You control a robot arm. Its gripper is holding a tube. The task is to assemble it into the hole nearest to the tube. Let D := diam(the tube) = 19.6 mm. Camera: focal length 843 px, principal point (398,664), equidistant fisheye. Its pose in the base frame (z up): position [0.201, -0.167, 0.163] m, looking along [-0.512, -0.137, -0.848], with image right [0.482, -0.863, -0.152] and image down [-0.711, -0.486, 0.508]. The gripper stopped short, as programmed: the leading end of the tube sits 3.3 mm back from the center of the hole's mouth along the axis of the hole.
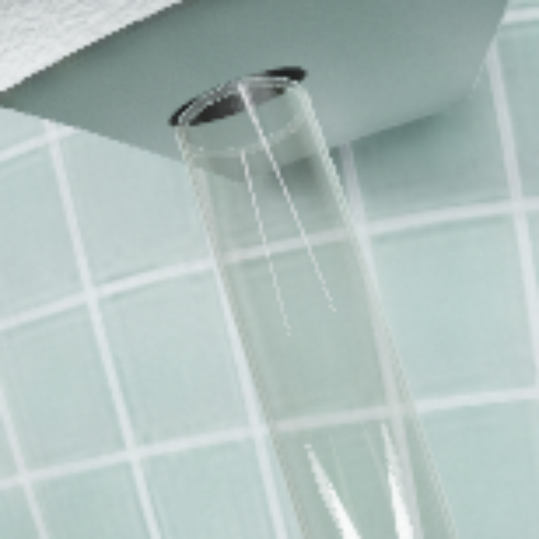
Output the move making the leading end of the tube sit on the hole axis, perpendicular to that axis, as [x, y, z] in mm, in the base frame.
[-0.1, 0.1, -1.6]

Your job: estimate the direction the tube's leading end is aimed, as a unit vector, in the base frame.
[0.59, 0.74, -0.33]

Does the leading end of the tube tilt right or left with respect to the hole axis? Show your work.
Leading end at (242,115)
50 mm back along its center line: (348,437)
If it were straight, that would be at (362,430)
The difference has a component of 14.4 px left
At about 7.28 px/mm, that's 14.4 / 7.28 = 2.0 mm
Its rear end leans asin(2.0 / 50) = 2° that way, so its leading end points right
=> right

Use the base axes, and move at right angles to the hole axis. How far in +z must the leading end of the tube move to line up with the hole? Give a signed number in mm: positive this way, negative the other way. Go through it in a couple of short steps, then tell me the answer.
Move right ≈ 0.4 mm, along [0.72, -0.64, -0.27]
Move away from the camera ≈ 1.6 mm, along [-0.20, 0.18, -0.96]
z: 0.4 × -0.27 + 1.6 × -0.96 = -1.6 mm
=> -1.6

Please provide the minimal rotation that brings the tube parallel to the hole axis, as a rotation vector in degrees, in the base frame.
[14, -13, -3]

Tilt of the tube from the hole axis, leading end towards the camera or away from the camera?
away

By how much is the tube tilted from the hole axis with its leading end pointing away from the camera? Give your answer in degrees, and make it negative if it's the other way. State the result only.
19

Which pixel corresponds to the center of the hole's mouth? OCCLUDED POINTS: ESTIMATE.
(237,97)

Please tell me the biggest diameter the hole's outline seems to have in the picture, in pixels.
147 px

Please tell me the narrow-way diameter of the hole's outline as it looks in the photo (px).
32 px

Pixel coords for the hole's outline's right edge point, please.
(306,72)

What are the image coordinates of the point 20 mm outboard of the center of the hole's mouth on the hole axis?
(285,219)

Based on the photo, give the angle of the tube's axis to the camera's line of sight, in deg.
58°

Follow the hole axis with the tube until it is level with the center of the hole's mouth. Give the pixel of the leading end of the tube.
(234,96)
